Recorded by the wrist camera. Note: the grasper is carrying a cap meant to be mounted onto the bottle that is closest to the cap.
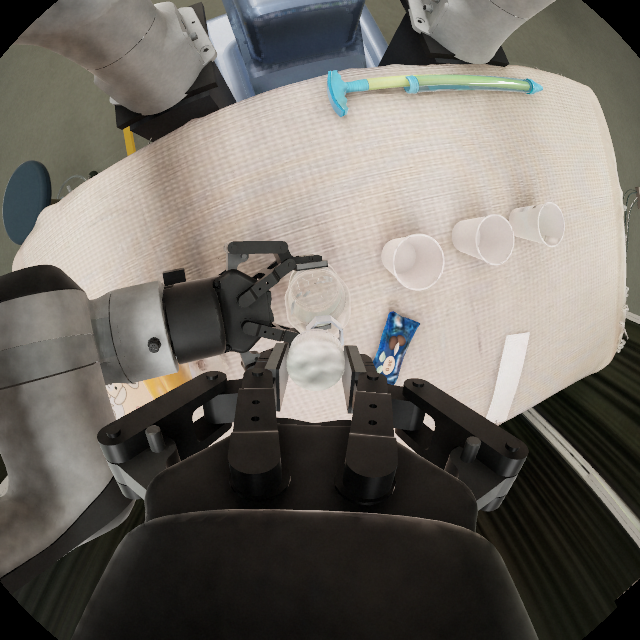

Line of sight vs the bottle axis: 22°
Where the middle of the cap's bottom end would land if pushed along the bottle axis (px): (314,338)
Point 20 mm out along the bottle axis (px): (327,350)
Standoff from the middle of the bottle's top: 25.5 mm
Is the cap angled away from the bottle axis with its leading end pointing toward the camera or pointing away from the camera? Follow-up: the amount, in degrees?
2° away
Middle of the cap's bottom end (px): (316,354)
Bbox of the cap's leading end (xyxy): [289, 328, 342, 378]
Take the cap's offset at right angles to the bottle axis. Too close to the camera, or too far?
Too close.
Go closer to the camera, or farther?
Farther.
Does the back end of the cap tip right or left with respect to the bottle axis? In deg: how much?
3° left
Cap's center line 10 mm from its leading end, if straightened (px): (316,361)
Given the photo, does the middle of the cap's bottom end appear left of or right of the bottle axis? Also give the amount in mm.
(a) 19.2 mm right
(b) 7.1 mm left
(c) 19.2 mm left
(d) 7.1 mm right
b
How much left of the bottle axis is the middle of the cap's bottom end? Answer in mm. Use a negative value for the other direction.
7.1
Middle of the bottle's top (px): (325,338)
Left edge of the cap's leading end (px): (289,357)
